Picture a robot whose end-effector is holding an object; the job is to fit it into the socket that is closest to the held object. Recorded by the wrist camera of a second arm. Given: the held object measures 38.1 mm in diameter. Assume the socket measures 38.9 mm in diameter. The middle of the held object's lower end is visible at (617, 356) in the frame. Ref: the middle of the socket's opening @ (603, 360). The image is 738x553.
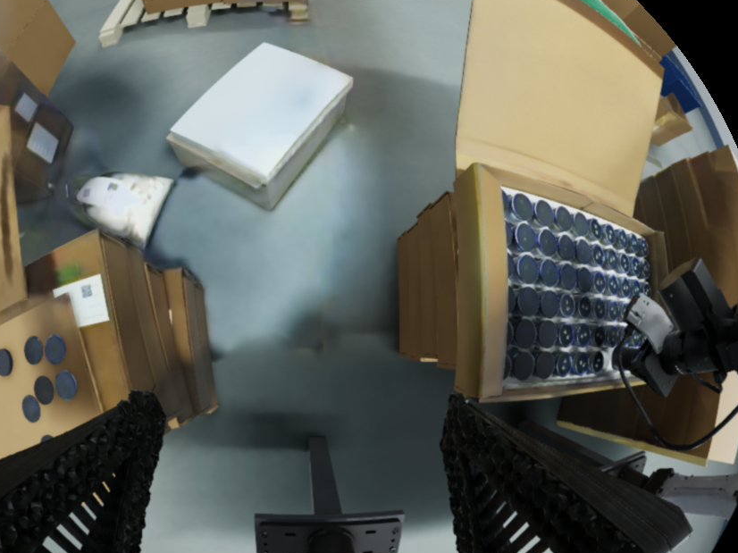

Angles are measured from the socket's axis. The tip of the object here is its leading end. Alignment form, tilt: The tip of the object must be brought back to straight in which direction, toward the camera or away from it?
The tip must be brought back 6° toward the camera.
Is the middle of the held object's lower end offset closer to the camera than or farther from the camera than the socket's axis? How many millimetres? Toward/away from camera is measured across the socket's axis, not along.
Hard to tell from this view: probably between 1.0 mm closer and 14.0 mm farther. A closer look or another angle would help.
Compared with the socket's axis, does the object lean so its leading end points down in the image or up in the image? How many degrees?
Up, 2°
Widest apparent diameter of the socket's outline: 22 px
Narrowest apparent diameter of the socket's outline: 11 px
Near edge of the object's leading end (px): (611, 355)
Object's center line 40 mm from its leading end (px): (633, 359)
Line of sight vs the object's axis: 50°
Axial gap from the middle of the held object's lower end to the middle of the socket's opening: 24.8 mm
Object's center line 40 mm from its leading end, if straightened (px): (634, 358)
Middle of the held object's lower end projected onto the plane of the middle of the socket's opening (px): (607, 354)
